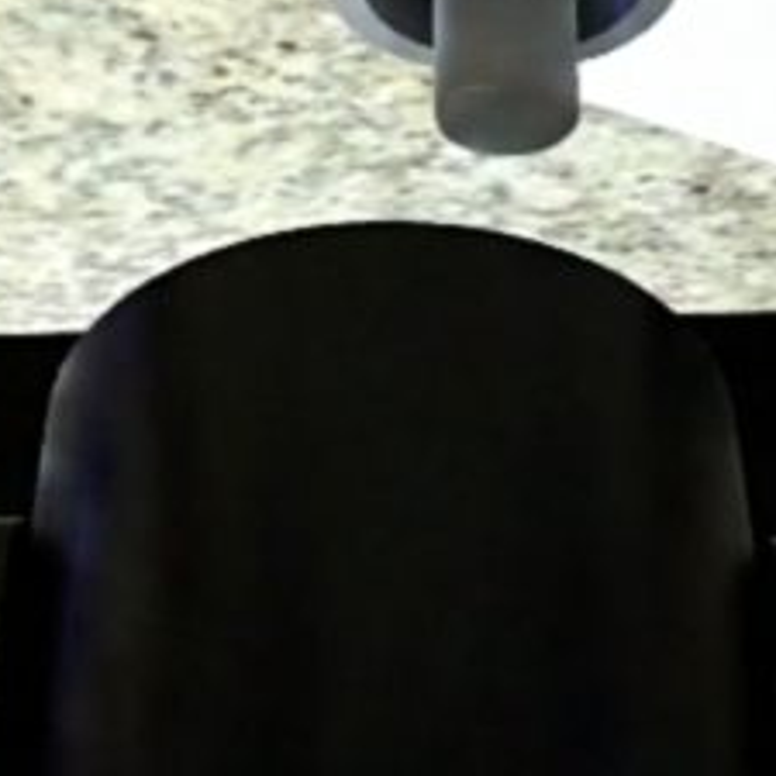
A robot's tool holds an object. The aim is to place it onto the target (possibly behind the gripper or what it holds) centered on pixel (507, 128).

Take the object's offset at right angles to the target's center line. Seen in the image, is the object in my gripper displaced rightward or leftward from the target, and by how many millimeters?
Leftward, 9.5 mm

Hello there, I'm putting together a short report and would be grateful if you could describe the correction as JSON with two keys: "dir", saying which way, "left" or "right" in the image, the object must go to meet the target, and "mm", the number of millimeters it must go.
{"dir": "right", "mm": 9.5}

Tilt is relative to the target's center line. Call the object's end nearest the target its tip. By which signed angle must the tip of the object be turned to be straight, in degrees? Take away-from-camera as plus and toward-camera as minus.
-16°
